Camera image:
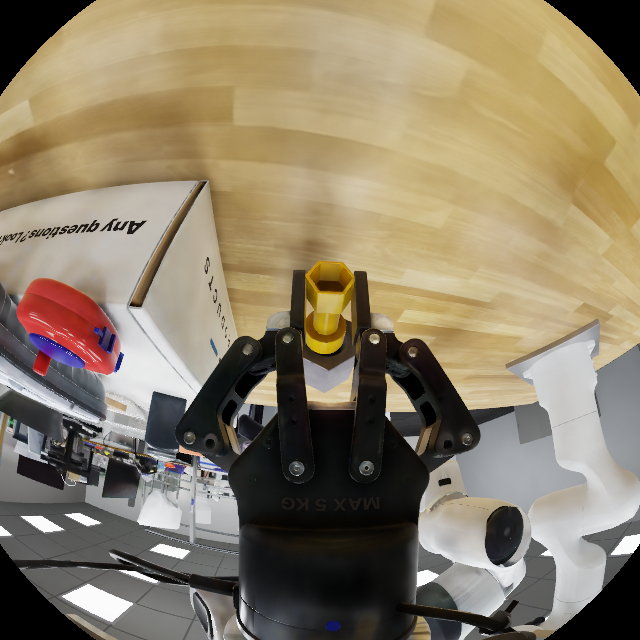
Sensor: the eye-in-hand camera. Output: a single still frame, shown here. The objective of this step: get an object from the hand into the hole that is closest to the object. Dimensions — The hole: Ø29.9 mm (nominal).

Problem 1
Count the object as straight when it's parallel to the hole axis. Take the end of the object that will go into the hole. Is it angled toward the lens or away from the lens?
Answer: Toward the lens
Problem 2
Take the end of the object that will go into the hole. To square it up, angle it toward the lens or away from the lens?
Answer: Away from the lens
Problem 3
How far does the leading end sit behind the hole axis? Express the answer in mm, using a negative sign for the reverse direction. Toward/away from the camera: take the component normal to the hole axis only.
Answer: -0.5
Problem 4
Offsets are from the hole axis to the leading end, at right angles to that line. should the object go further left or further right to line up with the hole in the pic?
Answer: further right
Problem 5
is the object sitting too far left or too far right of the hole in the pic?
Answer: too far left
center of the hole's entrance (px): [327, 338]
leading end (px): [324, 337]
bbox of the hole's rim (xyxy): [307, 321, 346, 356]
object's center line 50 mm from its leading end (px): [329, 294]
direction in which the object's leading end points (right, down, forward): [-0.04, 0.56, 0.83]
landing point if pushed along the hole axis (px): [324, 338]
